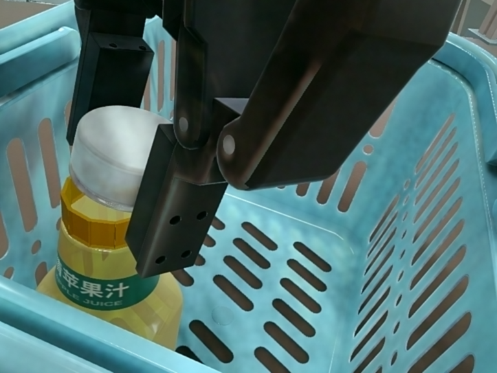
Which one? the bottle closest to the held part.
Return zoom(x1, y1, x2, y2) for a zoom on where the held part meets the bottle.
zoom(0, 40, 240, 280)
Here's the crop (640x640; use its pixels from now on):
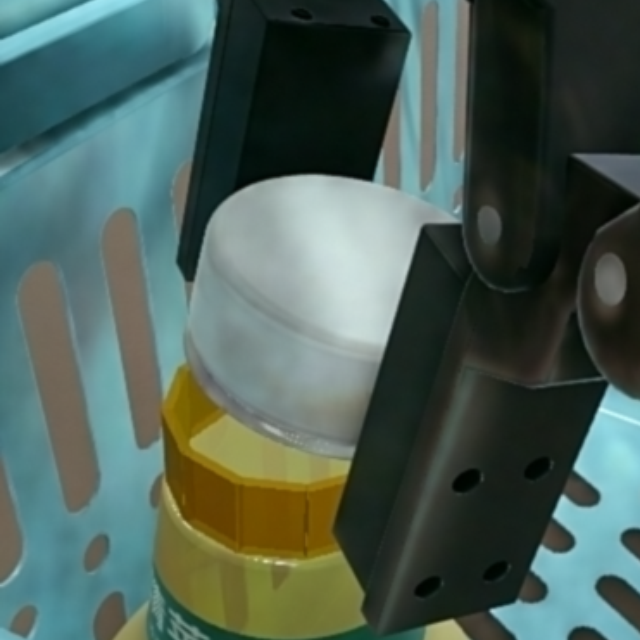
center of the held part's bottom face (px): (339, 361)
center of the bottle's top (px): (295, 403)
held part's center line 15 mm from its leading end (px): (365, 269)
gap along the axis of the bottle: 6.3 mm
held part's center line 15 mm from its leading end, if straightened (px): (344, 267)
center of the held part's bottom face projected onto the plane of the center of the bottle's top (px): (337, 397)
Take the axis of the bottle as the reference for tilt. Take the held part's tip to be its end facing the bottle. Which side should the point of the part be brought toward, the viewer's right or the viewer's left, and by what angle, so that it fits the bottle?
The viewer's right, 10°
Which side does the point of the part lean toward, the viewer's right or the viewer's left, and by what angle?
The viewer's left, 10°
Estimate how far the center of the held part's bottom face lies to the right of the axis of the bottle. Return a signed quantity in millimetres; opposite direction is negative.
5.4
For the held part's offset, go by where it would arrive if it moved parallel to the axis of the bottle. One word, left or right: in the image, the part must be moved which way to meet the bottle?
left
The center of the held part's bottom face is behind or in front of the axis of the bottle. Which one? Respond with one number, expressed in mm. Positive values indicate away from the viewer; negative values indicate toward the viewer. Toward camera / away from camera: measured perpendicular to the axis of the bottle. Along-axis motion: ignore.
1.5
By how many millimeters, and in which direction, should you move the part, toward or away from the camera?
1.5 mm toward the camera
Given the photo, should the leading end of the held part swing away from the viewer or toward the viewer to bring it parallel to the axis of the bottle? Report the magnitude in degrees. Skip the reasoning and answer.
away, 1°
